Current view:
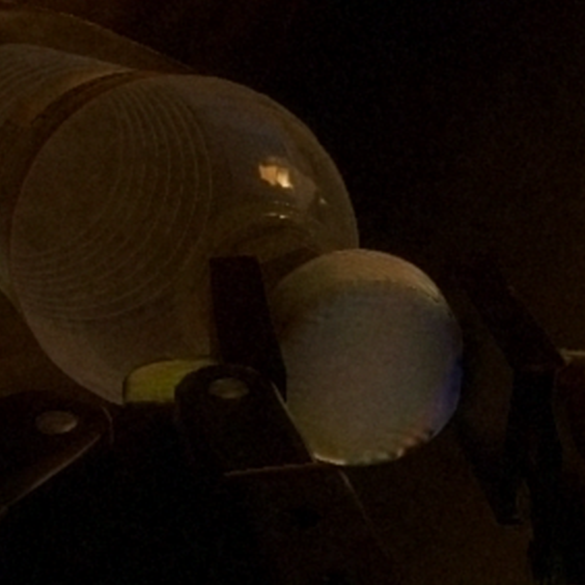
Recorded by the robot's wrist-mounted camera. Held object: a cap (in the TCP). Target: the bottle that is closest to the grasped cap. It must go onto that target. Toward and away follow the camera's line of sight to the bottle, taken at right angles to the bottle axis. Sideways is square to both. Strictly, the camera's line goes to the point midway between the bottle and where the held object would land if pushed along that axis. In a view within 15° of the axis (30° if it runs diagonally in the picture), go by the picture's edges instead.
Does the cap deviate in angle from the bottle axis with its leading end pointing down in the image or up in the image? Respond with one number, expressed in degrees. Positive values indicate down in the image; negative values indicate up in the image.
-17
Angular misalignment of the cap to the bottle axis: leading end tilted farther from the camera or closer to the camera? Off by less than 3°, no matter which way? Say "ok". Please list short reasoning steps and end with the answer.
Leading end at [351, 343]
10 mm back along its center line: [364, 375]
If it were straight, that would be at [388, 364]
The difference has a component of 12.8 px closer to the camera
At about 6.07 px/mm, that's 12.8 / 6.07 = 2.1 mm
Its tail end leans asin(2.1 / 10) = 12° that way, so its leading end points farther from the camera
=> farther
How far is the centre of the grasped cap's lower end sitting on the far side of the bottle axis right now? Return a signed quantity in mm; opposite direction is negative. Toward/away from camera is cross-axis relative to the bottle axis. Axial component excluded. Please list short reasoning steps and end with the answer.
Leading end at [351, 343], bottle at [297, 311]
Gap along the axis ≈ 17.1 mm
Pushed straight on, it lands at [296, 312]
Its miss has a component of 0.5 px closer to the camera
Scale that way ≈ 5.48 px/mm
Offset = 0.5 / 5.48 = 0.1 mm
=> -0.1
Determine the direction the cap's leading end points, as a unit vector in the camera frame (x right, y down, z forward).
[-0.04, -0.34, 0.94]
